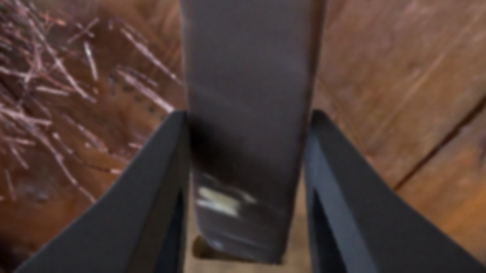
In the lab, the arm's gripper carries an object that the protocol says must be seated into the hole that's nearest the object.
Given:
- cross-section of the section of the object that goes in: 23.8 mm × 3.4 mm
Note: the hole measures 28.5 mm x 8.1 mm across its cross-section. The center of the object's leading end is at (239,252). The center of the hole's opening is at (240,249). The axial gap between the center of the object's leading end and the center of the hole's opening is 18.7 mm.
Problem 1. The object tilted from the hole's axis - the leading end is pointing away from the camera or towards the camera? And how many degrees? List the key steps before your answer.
If it were straight, the object would be seen about 33° from end-on
It's seen about 26° from end-on
Its rear end leans 33 - 26 = 7° towards the camera, so its leading end points away from the camera
Answer: Away, 7 deg

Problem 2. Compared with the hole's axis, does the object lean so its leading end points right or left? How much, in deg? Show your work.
Leading end at (239,252)
50 mm back along its center line: (242,129)
If it were straight, that would be at (244,109)
The difference has a component of 0.8 px left
At about 5.05 px/mm, that's 0.8 / 5.05 = 0.2 mm
Its rear end leans asin(0.2 / 50) = 0° that way
Answer: 0 deg

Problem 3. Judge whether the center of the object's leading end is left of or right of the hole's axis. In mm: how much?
Left, 0.2 mm

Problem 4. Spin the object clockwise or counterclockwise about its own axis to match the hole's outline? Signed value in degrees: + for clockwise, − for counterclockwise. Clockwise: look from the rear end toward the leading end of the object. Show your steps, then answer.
Across its leading end, its midline runs from (211,243) to (267,261)
Matched to the hole, that would run from (210,250) to (268,254)
So it's rolled about 13° clockwise
Answer: -13

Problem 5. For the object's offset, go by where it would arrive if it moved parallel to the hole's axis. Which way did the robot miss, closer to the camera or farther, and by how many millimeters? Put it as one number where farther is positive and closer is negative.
-12.9 mm

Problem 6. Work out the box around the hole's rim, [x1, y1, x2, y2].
[191, 234, 289, 265]

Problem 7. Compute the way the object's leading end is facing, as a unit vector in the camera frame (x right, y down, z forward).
[-0.01, 0.74, 0.67]
